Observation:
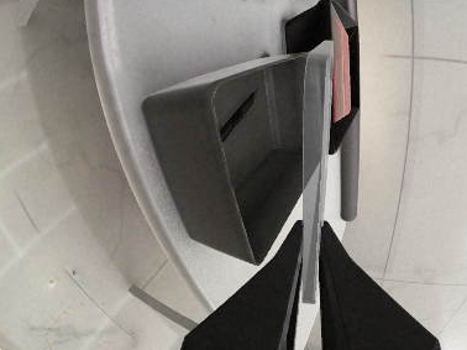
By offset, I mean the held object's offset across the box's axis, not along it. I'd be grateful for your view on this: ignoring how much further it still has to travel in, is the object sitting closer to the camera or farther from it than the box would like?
closer

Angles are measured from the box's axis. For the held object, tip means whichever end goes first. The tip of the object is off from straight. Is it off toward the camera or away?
toward
